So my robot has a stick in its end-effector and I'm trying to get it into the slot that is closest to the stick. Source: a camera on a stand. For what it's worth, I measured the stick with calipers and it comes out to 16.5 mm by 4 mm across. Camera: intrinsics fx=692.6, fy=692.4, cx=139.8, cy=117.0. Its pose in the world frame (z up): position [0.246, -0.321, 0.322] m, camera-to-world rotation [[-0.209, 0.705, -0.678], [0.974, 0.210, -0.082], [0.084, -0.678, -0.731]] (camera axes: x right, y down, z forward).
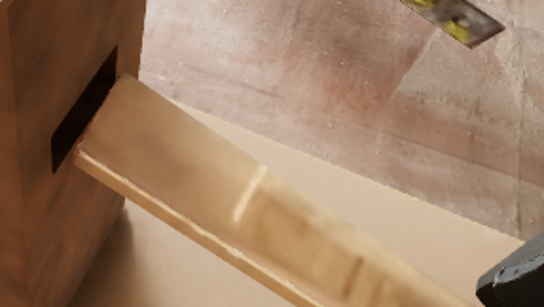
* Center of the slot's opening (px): (86, 107)
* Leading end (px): (93, 110)
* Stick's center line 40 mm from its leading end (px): (332, 262)
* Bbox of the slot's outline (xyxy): [50, 41, 118, 177]
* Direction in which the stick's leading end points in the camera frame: [-0.84, -0.54, 0.04]
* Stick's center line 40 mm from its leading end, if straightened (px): (368, 215)
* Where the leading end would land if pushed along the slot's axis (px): (81, 105)
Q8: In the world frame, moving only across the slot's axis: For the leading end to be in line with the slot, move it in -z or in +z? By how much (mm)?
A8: -z, 2.0 mm
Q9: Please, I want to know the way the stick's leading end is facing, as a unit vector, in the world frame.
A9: [-0.23, -0.94, 0.26]
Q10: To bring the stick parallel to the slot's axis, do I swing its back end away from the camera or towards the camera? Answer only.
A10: Towards
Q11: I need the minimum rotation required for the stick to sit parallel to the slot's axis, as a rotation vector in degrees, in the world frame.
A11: [15, -3, 2]
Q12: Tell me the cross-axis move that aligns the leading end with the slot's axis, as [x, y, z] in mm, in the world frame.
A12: [-1.8, 0.4, -2.0]
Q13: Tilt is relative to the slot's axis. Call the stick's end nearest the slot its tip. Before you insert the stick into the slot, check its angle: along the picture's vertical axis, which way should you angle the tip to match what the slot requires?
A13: Down
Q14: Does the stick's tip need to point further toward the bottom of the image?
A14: Yes
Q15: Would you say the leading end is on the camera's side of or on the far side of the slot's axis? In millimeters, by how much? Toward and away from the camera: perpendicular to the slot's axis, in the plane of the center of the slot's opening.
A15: Camera's side, 2.7 mm
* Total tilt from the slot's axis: 15°
